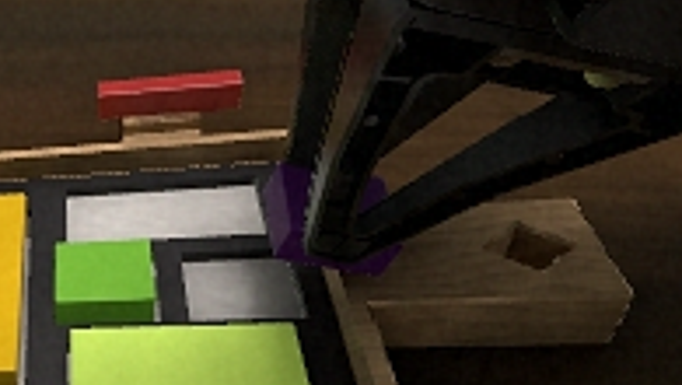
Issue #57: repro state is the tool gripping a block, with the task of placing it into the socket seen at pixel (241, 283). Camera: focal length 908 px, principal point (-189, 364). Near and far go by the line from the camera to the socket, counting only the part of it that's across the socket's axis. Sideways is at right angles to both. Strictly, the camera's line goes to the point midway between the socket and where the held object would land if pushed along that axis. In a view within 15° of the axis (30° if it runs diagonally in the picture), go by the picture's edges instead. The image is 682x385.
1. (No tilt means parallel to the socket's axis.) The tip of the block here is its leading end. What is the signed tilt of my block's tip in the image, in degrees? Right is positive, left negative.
-17°
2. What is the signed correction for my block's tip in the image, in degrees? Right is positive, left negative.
17°
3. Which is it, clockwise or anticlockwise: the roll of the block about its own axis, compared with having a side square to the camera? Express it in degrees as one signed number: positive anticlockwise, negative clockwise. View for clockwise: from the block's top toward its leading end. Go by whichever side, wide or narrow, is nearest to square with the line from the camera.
28
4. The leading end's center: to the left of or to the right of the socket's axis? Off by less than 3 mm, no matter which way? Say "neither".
Right
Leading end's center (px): (318, 232)
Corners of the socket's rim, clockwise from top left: (180, 252), (290, 247), (309, 317), (189, 321)
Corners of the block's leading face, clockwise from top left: (261, 190), (362, 207), (380, 278), (272, 260)
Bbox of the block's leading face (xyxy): [261, 190, 380, 278]
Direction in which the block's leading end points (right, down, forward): [-0.04, 0.60, 0.80]
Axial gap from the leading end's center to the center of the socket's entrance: 15.8 mm
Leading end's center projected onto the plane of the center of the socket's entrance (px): (309, 277)
